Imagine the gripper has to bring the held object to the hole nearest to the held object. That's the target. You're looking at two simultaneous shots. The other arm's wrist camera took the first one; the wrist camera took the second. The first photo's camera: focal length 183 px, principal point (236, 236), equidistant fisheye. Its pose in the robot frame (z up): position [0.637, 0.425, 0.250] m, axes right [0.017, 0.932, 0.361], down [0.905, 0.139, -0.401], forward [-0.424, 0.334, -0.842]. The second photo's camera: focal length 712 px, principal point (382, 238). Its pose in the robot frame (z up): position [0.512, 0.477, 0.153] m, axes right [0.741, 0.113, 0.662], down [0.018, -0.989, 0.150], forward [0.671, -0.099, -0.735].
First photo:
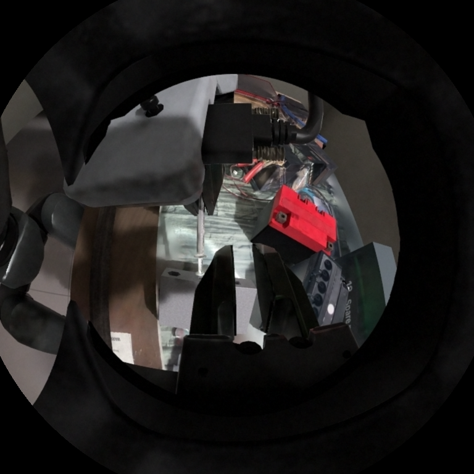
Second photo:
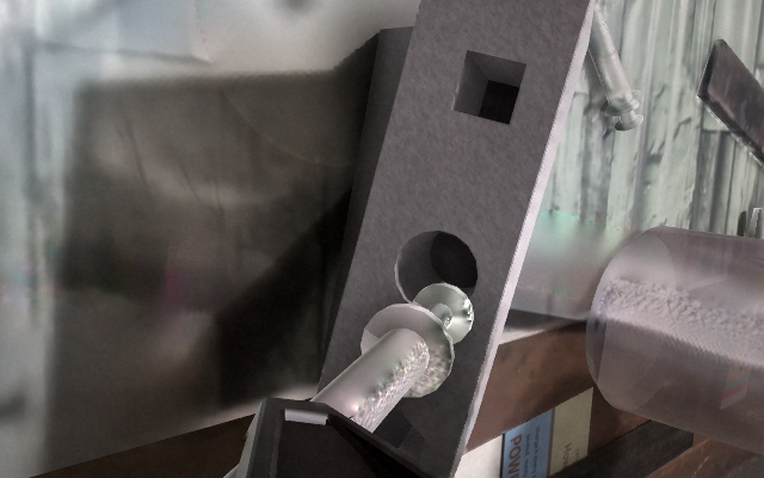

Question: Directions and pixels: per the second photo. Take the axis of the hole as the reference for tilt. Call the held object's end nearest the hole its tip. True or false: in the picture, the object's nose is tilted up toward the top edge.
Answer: True
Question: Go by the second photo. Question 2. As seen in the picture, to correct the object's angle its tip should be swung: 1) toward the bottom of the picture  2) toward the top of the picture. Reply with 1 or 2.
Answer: 1
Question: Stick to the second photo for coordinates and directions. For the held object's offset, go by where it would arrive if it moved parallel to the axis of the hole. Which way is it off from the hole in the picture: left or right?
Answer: Right
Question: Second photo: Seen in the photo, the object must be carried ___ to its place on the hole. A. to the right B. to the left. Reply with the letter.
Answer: B
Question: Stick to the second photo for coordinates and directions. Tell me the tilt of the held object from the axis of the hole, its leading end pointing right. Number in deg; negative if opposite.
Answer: 6
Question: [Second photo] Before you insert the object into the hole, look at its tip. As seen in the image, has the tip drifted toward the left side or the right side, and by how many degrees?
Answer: The right side, 6 degrees
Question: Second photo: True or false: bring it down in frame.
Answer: False
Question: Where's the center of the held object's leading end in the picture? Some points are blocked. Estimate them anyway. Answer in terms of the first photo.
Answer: (200, 274)
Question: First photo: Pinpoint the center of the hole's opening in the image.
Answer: (204, 278)
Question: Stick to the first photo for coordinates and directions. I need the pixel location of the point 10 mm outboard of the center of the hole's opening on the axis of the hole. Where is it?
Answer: (206, 269)
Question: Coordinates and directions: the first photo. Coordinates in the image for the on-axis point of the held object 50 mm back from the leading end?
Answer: (200, 222)
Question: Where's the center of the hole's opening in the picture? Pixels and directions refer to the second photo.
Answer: (435, 272)
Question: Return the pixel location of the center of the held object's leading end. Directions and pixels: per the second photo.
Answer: (443, 313)
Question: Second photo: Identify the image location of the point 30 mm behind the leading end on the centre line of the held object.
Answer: (374, 383)
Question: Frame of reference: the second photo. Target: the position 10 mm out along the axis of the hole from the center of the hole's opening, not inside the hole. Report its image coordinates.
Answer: (424, 280)
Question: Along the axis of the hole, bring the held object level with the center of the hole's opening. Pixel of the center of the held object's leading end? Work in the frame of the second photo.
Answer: (448, 307)
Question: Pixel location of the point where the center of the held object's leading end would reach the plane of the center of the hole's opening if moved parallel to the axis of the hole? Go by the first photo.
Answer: (199, 279)
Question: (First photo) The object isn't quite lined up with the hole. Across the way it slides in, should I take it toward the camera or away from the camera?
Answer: away
